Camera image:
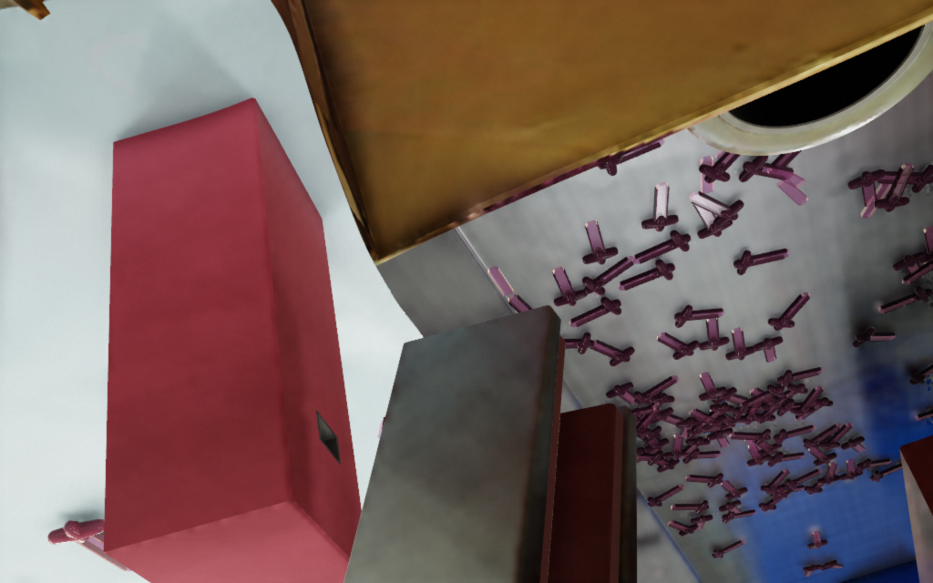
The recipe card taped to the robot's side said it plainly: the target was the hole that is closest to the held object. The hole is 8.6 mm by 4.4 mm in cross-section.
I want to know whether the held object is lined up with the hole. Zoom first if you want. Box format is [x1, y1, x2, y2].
[290, 390, 410, 510]
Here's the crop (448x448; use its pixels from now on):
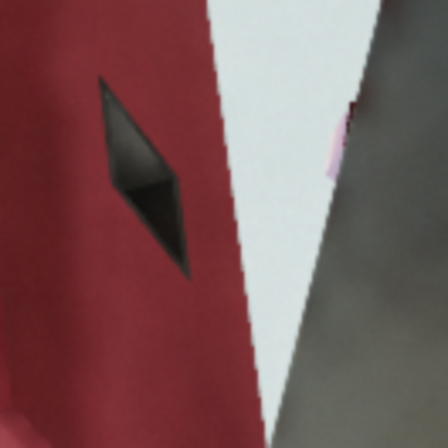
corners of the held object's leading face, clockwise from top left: (315, 120), (386, 188), (380, 227), (309, 159)
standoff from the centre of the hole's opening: 8.7 mm
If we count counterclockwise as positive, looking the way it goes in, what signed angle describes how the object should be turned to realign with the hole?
11°
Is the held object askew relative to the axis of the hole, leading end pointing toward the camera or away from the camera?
away
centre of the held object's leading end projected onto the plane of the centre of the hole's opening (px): (157, 227)
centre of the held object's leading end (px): (348, 174)
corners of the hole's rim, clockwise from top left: (106, 92), (172, 177), (183, 265), (117, 182)
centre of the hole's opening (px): (145, 180)
